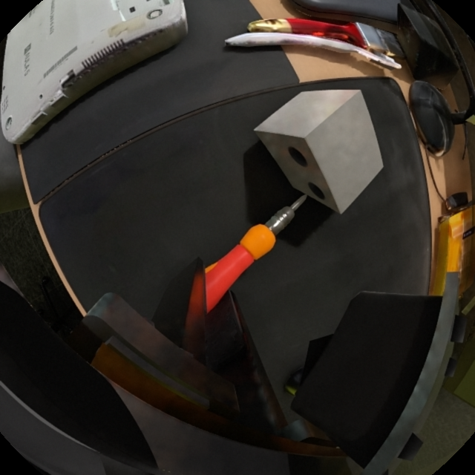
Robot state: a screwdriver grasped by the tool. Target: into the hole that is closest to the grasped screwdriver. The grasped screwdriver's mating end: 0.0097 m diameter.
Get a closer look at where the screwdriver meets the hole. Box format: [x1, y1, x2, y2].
[250, 150, 350, 250]
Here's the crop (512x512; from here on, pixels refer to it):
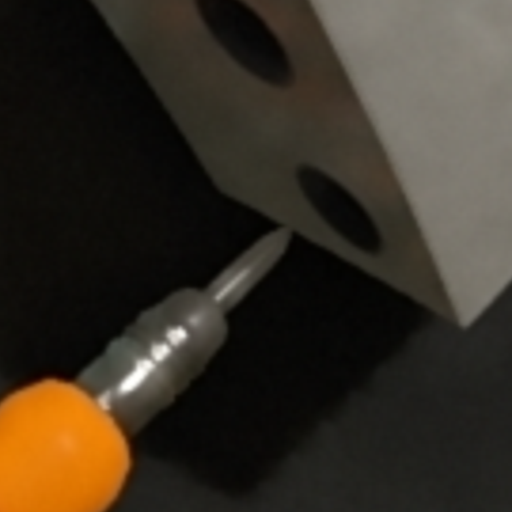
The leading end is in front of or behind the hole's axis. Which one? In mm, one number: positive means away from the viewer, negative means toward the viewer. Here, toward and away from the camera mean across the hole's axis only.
2.0
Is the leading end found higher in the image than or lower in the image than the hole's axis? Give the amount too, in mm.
higher, 2.6 mm
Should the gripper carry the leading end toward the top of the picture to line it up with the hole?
no
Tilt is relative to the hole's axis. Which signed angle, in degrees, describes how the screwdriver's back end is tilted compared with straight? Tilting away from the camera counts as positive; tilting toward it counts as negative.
-12.4°
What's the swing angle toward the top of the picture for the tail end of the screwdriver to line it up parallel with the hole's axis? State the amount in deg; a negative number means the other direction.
0.0
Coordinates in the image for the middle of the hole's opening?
(339, 210)
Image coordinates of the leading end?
(289, 229)
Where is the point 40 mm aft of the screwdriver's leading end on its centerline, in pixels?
(62, 447)
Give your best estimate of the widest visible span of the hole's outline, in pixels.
112 px
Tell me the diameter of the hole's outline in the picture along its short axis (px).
36 px
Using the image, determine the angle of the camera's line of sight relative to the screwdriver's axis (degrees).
61.0 deg
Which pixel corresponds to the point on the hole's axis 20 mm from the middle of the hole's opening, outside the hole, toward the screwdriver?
(227, 320)
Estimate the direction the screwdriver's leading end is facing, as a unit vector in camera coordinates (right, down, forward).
[0.73, -0.67, 0.13]
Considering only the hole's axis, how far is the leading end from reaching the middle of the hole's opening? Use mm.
5.8 mm
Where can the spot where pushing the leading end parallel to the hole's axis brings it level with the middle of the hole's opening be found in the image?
(320, 198)
